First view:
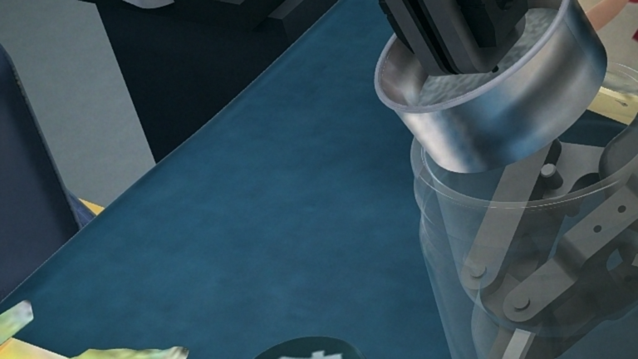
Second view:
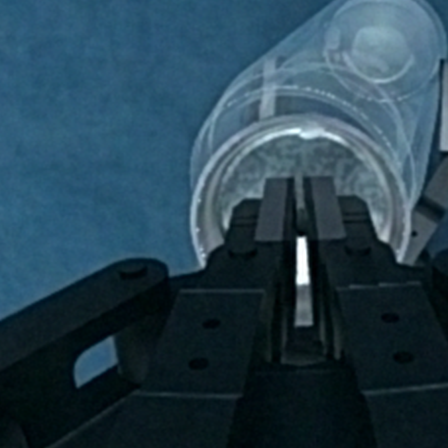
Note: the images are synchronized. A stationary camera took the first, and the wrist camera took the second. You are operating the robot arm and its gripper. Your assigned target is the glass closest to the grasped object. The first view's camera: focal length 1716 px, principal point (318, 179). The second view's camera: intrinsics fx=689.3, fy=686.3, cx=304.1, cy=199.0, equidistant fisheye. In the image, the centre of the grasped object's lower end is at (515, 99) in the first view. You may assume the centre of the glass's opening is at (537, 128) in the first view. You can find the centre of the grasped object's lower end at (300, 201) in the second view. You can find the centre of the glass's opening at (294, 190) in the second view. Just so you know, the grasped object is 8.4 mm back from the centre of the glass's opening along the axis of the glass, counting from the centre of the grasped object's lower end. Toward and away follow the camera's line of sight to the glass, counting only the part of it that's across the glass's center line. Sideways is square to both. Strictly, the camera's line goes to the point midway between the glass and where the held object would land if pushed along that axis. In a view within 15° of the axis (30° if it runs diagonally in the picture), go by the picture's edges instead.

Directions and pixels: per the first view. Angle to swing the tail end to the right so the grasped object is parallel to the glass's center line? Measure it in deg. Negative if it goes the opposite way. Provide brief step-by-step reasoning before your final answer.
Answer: Leading end at (515, 99)
10 mm back along its center line: (494, 68)
If it were straight, that would be at (507, 64)
The difference has a component of 13.7 px to the left
At about 4.38 px/mm, that's 13.7 / 4.38 = 3.1 mm
Its tail end leans asin(3.1 / 10) = 18° that way, so its leading end points to the right
=> 18
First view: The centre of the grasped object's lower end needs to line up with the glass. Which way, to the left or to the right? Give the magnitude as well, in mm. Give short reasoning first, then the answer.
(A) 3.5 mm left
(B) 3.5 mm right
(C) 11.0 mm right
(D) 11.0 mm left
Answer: Leading end at (515, 99), glass at (537, 128)
Gap along the axis ≈ 8.4 mm
Pushed straight in, it lands at (521, 128)
Its miss has a component of 15.0 px to the left
Scale that way ≈ 4.28 px/mm
Offset = 15.0 / 4.28 = 3.5 mm
=> B
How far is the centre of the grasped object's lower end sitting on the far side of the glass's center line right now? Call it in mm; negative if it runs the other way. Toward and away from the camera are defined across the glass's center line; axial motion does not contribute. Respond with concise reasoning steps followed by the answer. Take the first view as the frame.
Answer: The first view: leading end at (515, 99), glass at (537, 128)
The second view: leading end at (300, 201), glass at (294, 190)
Let g be the gap along the axis, d the offset away from the first view's camera, and s the offset to the right in the first view
s ≈ -3.5 mm
In the first view it looks 7.8 mm out along the axis: 0.82 g + 0.57 d = 7.8
In the second view it looks 2.7 mm across the axis (right is positive): 0.93 d - 0.36 s = 2.7
Solving: g = 8.4 mm, d = 1.5 mm
=> 1.5
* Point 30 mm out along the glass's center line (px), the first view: (514, 21)
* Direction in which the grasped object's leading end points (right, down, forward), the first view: [0.54, 0.68, 0.49]
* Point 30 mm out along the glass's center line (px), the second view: (262, 242)
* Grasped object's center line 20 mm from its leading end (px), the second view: (300, 222)
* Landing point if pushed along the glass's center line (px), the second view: (307, 188)
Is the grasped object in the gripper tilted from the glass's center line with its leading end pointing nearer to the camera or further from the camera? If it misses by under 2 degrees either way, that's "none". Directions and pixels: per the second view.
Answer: Further
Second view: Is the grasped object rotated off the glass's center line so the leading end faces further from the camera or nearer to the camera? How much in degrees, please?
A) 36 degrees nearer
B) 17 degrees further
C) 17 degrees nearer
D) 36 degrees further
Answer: B
